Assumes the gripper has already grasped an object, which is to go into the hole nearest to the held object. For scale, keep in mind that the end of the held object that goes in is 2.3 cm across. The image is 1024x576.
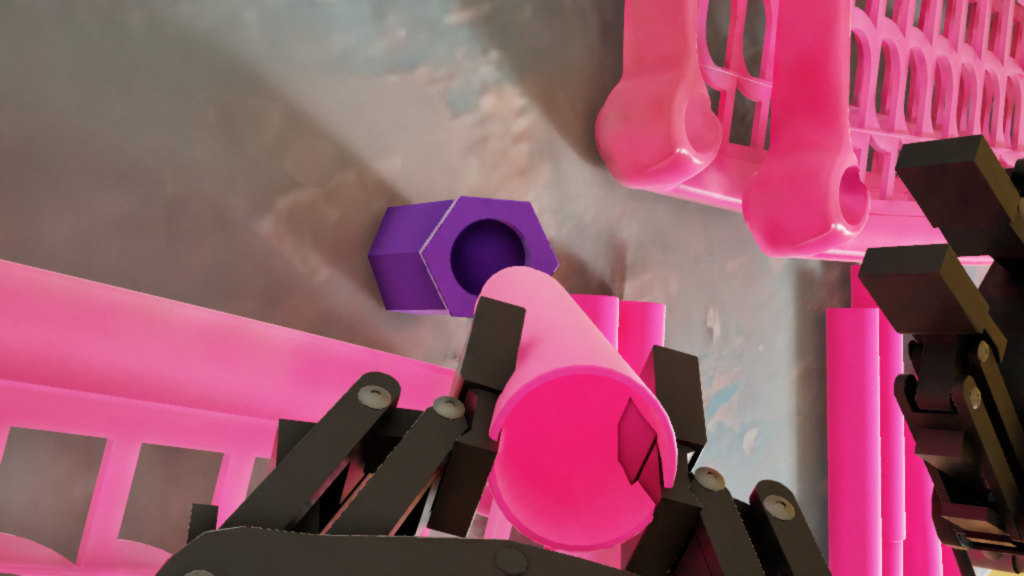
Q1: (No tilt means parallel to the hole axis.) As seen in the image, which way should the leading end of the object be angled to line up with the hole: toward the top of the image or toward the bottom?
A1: bottom

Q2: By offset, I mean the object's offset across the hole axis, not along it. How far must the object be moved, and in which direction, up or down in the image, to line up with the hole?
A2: 12.8 mm up

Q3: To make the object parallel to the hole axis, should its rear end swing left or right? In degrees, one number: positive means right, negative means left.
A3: 3.5

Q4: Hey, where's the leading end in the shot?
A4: [518, 306]

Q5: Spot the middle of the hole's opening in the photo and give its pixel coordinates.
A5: [491, 259]

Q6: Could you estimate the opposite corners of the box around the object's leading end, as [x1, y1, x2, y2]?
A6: [478, 265, 559, 346]

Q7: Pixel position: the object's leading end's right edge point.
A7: [559, 306]

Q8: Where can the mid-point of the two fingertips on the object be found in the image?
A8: [573, 378]

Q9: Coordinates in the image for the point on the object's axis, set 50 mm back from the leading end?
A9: [529, 332]

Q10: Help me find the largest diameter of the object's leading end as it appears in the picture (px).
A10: 82 px

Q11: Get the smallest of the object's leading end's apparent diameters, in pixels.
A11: 80 px

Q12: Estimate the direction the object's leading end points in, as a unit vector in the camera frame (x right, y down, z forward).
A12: [-0.04, -0.11, 0.99]

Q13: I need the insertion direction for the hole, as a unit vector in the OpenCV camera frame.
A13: [-0.11, -0.04, 0.99]

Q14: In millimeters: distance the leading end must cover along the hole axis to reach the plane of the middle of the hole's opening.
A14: Unclear from nearly end-on: roughly 1 to 36 mm. A look from the side would help.

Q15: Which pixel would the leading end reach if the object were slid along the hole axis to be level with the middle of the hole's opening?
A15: [509, 301]

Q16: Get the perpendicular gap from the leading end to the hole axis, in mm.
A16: 14.0 mm
